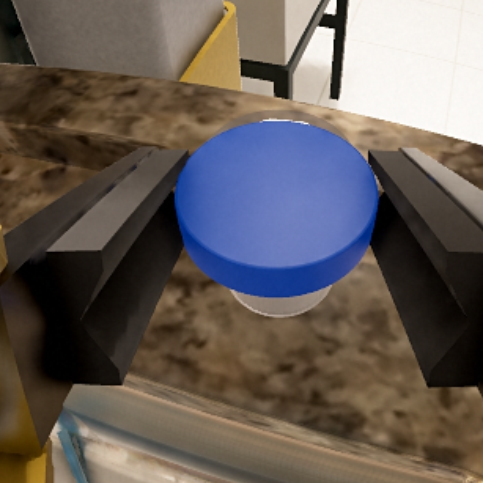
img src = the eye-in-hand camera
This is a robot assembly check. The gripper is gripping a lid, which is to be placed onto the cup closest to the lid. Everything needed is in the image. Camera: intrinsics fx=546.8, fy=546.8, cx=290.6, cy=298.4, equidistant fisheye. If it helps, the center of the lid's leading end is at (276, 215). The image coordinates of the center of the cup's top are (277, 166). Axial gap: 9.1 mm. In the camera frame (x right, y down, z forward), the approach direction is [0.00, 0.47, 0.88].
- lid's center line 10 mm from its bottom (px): (276, 185)
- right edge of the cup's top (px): (349, 165)
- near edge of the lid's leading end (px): (278, 297)
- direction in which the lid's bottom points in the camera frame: [-0.02, 0.52, 0.85]
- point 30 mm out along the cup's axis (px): (275, 81)
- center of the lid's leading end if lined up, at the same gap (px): (277, 143)
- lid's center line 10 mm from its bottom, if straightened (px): (275, 187)
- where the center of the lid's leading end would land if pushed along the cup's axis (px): (277, 237)
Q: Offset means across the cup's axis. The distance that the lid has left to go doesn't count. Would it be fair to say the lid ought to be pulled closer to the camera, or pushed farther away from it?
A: pushed
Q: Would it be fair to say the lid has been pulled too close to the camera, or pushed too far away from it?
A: pulled
